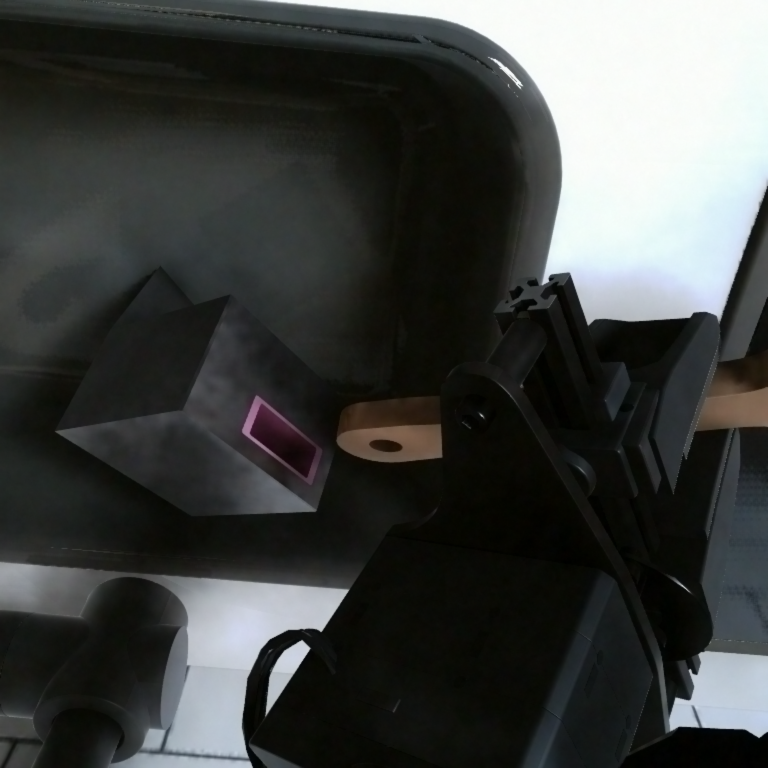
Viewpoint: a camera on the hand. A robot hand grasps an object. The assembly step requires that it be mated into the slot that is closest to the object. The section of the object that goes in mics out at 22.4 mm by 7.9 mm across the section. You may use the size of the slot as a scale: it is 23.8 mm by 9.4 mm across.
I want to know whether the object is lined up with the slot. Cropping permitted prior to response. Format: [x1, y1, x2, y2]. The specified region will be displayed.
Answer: [200, 300, 490, 590]
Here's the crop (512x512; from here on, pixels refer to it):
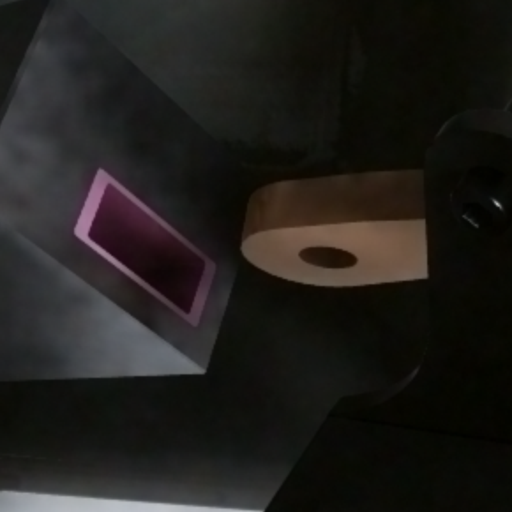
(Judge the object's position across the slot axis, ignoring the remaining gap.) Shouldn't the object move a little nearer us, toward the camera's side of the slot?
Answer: Yes
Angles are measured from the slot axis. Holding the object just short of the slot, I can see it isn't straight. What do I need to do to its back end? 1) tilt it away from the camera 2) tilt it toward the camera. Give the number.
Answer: 2
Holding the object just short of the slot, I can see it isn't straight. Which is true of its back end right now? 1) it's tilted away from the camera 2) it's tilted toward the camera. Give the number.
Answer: 1
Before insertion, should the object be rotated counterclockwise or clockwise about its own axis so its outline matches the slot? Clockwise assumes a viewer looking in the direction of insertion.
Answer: clockwise
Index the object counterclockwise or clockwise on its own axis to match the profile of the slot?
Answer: clockwise
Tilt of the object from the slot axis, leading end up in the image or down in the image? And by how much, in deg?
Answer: 0°
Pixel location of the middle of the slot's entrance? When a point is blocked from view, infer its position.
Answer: (149, 250)
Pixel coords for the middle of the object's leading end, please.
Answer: (257, 242)
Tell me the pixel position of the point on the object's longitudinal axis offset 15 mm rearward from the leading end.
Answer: (340, 232)
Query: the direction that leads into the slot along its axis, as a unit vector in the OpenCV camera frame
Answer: [-0.81, 0.13, 0.58]
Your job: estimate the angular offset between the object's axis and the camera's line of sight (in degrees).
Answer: 55
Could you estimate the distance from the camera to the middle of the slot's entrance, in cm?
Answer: 19.6 cm
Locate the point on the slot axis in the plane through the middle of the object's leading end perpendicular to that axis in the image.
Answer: (197, 244)
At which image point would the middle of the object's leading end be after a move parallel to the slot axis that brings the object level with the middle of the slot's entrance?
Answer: (210, 247)
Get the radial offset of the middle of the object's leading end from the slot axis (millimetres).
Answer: 13.8
